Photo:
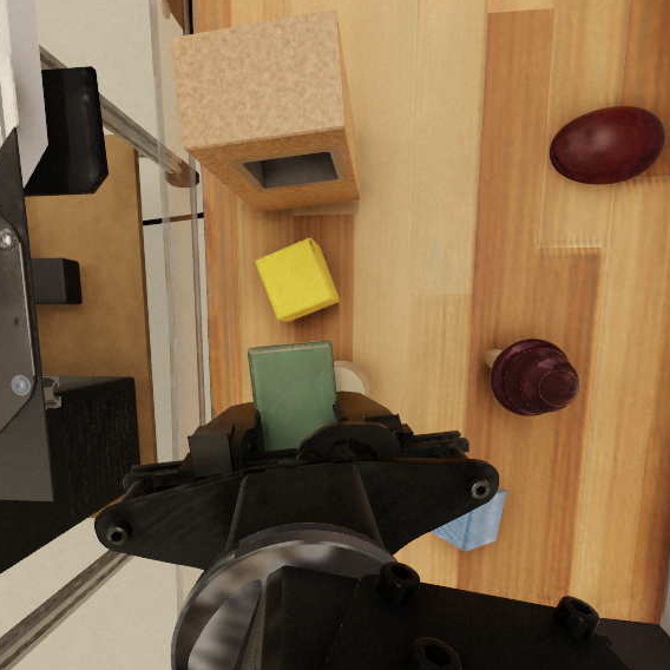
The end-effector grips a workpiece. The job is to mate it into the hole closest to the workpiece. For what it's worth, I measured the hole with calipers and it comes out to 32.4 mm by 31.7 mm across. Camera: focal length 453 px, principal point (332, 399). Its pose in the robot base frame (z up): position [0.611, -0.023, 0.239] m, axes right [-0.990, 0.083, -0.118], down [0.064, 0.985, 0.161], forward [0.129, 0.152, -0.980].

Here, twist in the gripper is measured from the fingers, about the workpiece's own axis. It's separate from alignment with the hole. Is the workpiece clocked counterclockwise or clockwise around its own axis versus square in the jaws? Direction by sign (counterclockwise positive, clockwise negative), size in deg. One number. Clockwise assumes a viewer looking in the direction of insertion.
2
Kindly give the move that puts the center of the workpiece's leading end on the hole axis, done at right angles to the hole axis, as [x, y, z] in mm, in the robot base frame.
[-3.7, 0.0, -18.4]
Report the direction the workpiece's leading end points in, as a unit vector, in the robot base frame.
[0.01, -1.00, -0.01]
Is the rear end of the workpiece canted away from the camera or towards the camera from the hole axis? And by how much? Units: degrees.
Towards, 1 degree
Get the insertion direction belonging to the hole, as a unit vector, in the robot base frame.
[0.00, -1.00, 0.00]
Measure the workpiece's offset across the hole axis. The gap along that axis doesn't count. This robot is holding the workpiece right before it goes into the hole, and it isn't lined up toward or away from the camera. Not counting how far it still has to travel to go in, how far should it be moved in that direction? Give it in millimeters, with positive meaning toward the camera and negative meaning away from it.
-17.3 mm
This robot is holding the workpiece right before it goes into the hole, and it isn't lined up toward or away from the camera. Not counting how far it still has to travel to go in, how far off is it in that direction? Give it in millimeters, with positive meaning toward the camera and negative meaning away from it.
+17.3 mm
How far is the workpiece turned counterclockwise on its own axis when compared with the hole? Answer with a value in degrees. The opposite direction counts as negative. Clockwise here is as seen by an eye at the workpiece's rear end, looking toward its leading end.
-9
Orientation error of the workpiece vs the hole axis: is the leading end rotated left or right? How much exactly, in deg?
0 degrees
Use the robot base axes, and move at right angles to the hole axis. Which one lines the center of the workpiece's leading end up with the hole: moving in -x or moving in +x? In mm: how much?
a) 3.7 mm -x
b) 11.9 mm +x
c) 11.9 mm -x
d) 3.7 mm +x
a
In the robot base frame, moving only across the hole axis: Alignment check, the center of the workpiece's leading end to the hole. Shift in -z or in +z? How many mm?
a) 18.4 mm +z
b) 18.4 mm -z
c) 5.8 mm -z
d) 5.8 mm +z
b
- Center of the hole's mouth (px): (293, 171)
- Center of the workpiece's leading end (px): (291, 343)
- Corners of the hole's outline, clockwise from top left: (241, 163), (329, 151), (338, 179), (264, 188)
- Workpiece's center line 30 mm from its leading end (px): (299, 421)
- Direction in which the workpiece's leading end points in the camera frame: [-0.09, -0.99, -0.14]
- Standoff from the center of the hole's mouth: 66.5 mm
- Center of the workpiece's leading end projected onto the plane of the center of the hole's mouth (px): (273, 156)
